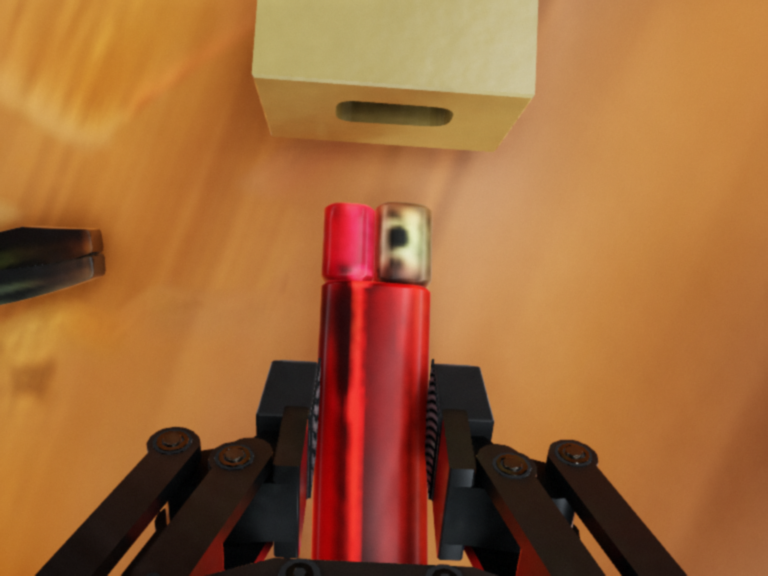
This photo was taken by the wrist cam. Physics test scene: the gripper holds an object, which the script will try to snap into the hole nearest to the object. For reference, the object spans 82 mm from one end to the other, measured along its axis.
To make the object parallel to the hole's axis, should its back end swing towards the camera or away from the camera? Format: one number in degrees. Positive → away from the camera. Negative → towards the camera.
4
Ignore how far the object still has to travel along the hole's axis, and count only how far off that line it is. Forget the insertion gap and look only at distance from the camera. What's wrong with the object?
Too far from the camera.
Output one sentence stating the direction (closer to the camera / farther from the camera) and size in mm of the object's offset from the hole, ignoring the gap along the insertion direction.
The object is 2.1 mm farther from the camera.
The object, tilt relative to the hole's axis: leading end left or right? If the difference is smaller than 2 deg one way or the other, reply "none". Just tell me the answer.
none
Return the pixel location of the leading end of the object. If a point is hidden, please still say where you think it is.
[378, 205]
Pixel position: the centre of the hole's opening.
[393, 114]
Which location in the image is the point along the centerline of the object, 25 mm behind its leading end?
[374, 331]
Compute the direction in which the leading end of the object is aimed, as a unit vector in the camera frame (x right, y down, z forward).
[0.03, -0.98, 0.18]
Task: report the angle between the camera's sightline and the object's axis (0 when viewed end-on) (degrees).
74
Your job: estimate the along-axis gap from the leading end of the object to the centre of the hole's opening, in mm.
17.8
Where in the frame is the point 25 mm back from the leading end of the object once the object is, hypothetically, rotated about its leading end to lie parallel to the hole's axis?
[371, 332]
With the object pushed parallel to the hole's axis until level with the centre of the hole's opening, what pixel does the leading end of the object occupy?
[383, 117]
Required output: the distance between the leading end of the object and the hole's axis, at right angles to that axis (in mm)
2.9
